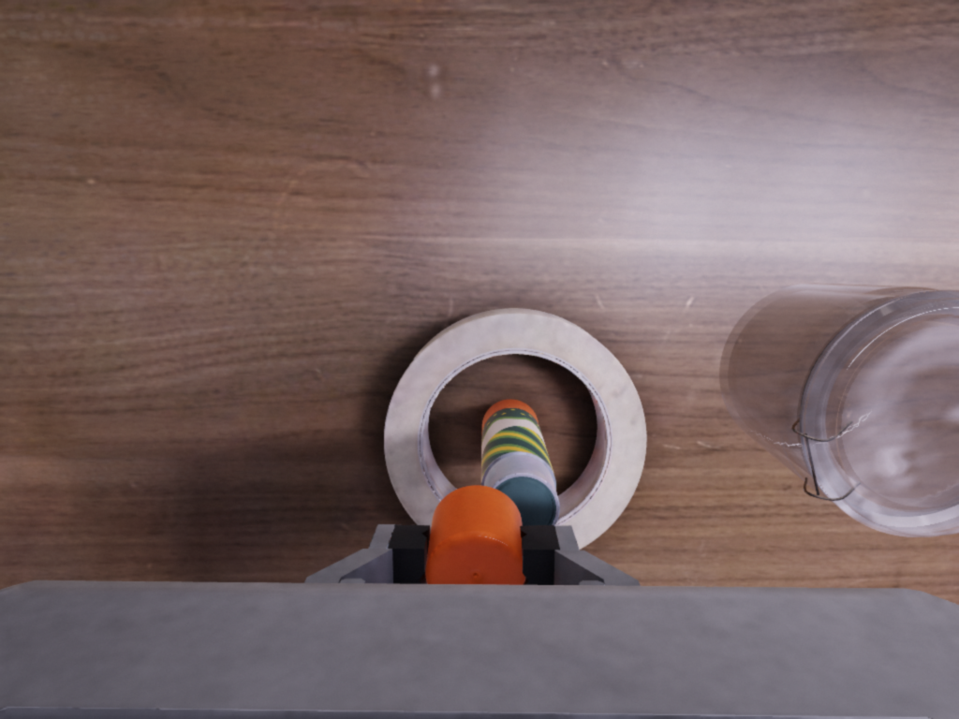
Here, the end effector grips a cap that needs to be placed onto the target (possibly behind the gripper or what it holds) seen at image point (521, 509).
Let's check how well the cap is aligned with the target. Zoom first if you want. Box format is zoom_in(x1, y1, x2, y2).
zoom_in(350, 370, 640, 660)
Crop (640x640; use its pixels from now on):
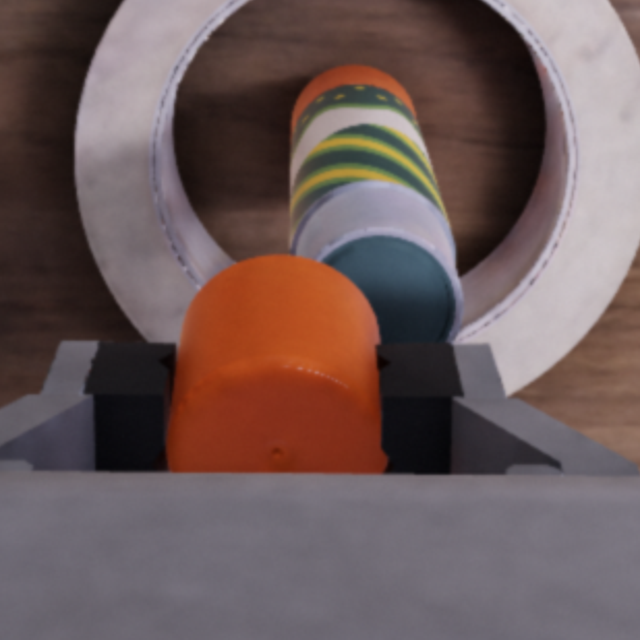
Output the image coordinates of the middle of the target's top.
(379, 308)
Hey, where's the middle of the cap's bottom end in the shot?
(280, 342)
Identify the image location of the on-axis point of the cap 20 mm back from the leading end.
(277, 434)
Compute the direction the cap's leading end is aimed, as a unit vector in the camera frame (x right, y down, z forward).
[0.01, -0.31, 0.95]
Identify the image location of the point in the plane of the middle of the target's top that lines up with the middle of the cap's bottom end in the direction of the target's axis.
(281, 296)
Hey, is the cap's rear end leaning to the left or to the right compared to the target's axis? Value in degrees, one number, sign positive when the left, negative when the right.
+1
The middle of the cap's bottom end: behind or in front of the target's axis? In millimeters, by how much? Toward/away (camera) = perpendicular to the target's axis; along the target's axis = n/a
In front, 2.6 mm
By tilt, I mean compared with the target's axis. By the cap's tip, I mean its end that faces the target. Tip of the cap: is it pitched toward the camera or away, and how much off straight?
Toward, 8°
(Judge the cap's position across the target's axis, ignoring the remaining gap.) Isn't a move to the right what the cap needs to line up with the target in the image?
Yes
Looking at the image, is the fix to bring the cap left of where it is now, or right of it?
The fix is to bring it right.
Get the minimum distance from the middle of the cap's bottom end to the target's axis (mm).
14.3 mm
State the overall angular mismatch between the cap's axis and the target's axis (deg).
8 degrees
